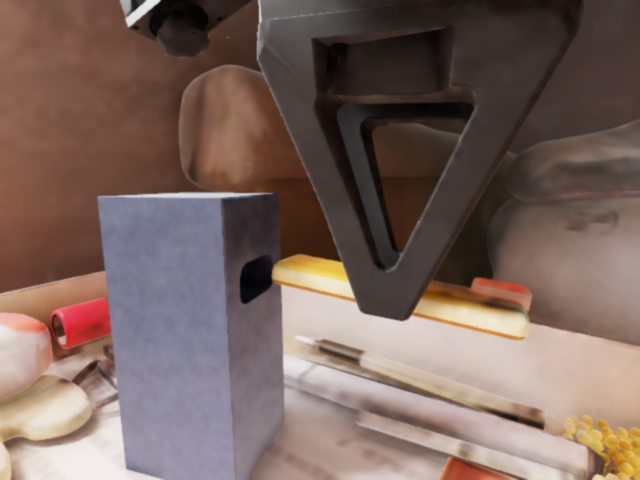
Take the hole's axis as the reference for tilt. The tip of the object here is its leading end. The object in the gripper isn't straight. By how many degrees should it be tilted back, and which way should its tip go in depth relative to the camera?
3°, tip toward the camera
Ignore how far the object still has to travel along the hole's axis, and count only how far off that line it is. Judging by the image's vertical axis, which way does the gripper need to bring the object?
Down
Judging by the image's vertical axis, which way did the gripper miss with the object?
Up
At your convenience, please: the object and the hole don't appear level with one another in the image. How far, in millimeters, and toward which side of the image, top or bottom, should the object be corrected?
Toward the bottom, 4 mm
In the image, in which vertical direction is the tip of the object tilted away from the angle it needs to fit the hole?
Up
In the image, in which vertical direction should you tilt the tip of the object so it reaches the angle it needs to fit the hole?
Down
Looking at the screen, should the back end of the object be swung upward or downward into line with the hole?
upward
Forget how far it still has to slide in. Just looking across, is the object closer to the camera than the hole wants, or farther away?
farther away
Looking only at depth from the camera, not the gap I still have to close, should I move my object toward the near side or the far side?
Toward the near side.
